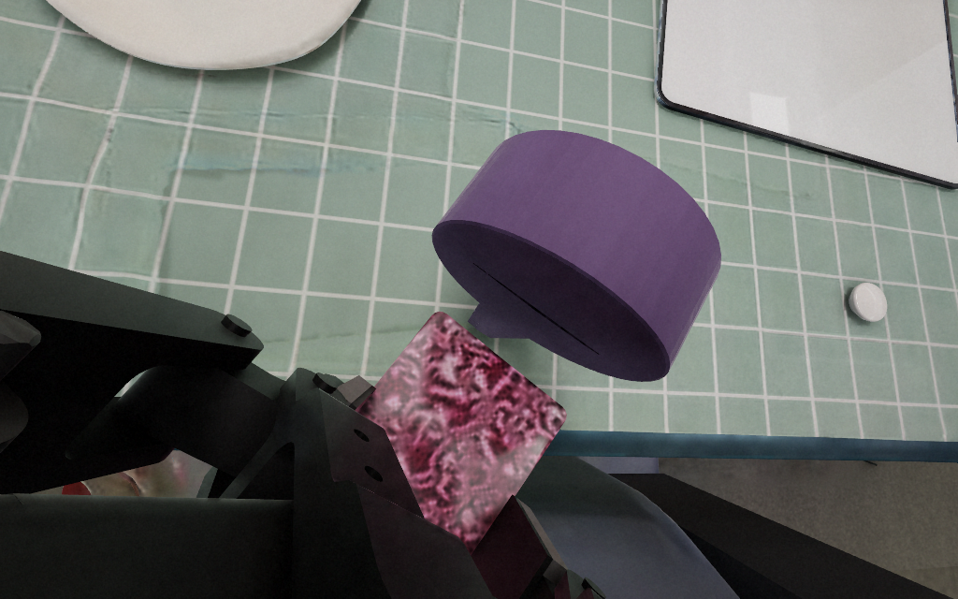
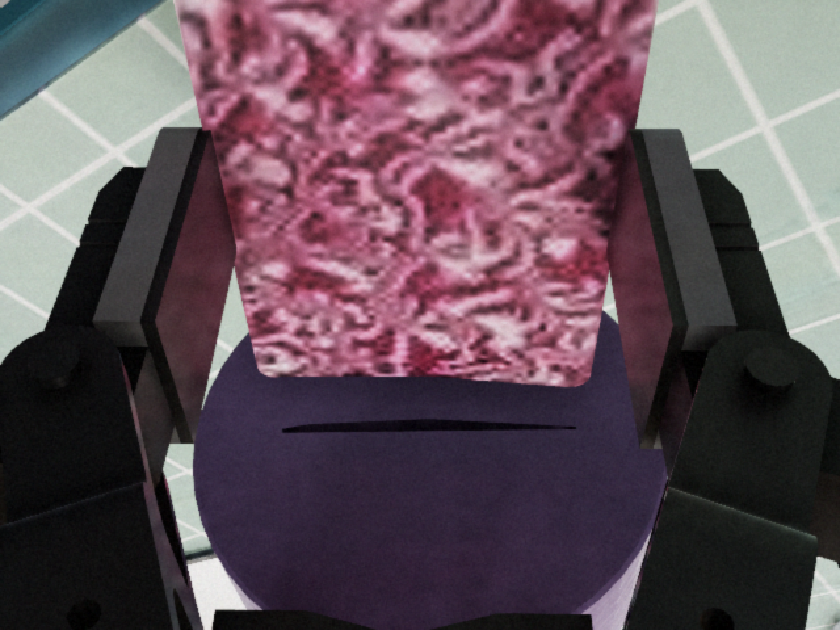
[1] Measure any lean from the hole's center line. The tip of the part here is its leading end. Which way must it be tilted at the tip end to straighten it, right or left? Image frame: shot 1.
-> left

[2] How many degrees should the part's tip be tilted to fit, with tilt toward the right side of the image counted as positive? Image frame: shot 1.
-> -4°

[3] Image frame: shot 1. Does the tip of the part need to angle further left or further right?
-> Further left

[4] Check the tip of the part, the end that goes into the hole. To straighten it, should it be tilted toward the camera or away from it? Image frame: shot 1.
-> Away from it

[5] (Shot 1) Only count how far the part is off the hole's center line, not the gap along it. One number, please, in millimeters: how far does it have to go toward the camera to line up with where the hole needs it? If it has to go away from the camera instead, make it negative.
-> -4.7 mm
